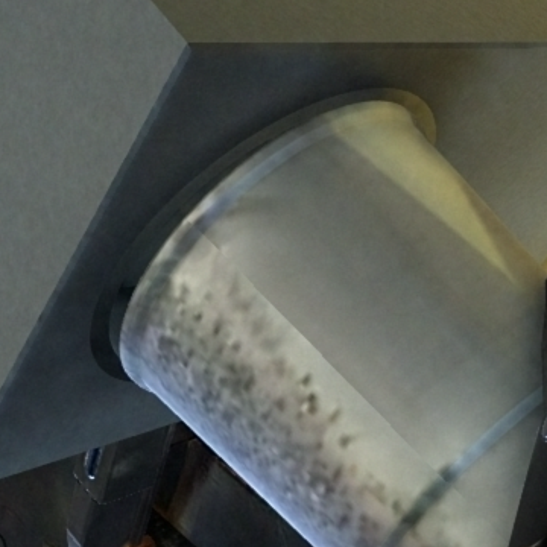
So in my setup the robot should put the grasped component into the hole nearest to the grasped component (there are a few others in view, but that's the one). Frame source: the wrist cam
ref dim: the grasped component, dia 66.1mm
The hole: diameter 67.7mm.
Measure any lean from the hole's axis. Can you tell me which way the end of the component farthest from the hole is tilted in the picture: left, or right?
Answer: Right
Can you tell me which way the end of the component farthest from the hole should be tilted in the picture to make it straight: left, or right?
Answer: Left
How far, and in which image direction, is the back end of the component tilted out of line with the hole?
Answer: 4.1° to the right
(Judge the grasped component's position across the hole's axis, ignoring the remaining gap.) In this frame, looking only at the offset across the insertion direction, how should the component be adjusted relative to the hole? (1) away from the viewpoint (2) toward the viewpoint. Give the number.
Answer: 1
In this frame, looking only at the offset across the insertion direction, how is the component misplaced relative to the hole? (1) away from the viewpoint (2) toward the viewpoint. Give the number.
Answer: 2
